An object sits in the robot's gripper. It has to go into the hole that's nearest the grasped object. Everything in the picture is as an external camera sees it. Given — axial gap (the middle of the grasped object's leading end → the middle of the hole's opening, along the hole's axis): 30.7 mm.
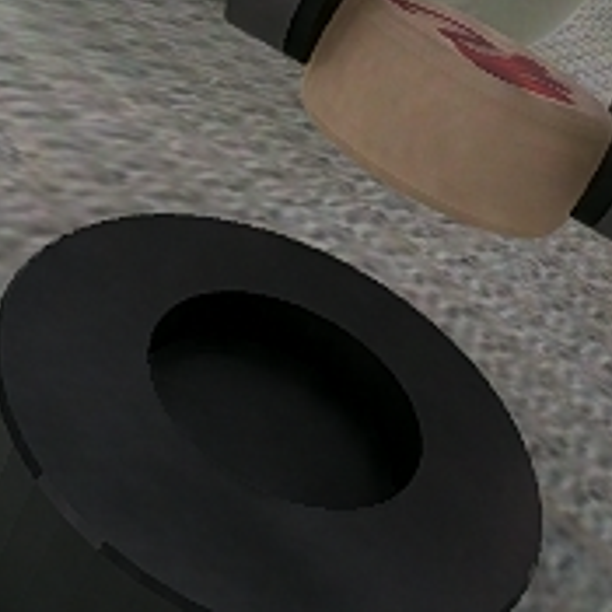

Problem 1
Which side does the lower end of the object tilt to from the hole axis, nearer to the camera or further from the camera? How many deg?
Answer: nearer, 6°

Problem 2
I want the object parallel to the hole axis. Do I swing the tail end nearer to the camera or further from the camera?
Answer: nearer

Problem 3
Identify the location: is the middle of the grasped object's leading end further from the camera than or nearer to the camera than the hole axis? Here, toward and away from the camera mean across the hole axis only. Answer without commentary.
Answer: nearer

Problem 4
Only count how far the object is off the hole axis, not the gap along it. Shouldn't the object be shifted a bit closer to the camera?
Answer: No
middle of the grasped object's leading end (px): [426, 161]
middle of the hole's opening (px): [290, 389]
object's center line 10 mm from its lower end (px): [485, 55]
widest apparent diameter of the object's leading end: 296 px
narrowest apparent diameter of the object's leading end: 80 px
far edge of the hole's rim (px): [329, 320]
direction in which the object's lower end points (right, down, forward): [-0.46, 0.85, 0.24]
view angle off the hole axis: 54°
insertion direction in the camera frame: [-0.45, 0.83, 0.34]
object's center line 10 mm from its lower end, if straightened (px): [484, 58]
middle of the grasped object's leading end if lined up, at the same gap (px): [434, 132]
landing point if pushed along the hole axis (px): [273, 433]
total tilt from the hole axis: 6°
